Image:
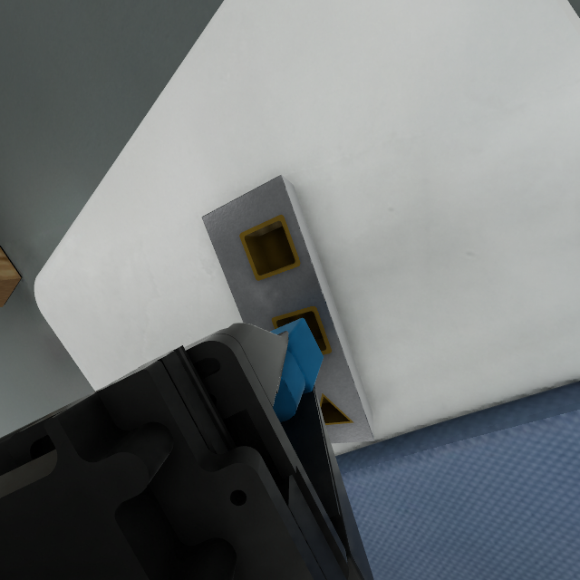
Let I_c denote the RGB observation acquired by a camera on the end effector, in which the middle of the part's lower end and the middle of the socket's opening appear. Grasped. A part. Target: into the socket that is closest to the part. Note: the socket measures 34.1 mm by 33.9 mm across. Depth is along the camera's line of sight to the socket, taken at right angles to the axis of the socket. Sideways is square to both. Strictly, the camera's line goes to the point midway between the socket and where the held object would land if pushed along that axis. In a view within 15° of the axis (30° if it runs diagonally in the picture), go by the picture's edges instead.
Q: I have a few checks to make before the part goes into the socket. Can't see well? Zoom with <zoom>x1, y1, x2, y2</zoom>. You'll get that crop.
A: <zoom>260, 270, 360, 370</zoom>
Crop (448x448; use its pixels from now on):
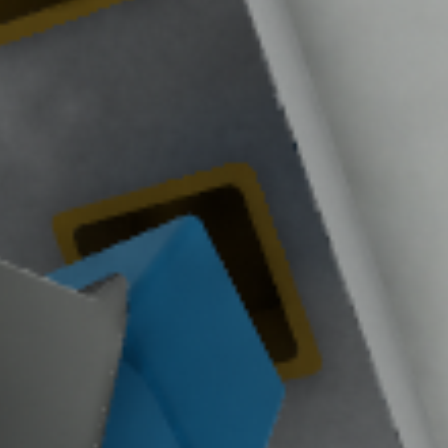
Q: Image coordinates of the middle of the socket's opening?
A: (183, 291)
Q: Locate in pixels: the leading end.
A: (154, 338)
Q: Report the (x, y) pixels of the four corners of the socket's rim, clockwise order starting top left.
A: (69, 228), (238, 181), (301, 358), (132, 393)
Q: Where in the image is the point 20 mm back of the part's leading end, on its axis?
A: (115, 397)
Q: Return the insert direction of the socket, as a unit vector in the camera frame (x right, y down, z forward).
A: [0.29, -0.21, 0.93]
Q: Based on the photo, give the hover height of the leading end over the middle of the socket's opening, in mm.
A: 23.5 mm
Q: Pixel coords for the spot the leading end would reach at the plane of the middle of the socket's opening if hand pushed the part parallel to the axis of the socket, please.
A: (189, 281)
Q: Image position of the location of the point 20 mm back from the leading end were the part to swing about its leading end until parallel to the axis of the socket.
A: (115, 400)
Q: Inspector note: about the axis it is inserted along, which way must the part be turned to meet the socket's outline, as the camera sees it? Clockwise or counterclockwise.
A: clockwise
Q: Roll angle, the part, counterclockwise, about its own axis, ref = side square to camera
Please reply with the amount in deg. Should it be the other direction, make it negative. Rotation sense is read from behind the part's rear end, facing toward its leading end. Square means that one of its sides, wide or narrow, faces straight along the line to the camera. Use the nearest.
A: -32
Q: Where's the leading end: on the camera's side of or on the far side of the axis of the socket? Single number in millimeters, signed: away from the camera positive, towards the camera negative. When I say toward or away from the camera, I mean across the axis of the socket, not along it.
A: -2.5
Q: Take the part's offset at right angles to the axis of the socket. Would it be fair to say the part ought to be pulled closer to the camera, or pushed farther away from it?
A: pushed
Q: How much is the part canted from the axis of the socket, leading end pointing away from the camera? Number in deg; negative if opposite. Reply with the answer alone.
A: 1
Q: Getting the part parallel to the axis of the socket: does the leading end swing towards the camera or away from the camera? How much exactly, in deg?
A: towards, 1°
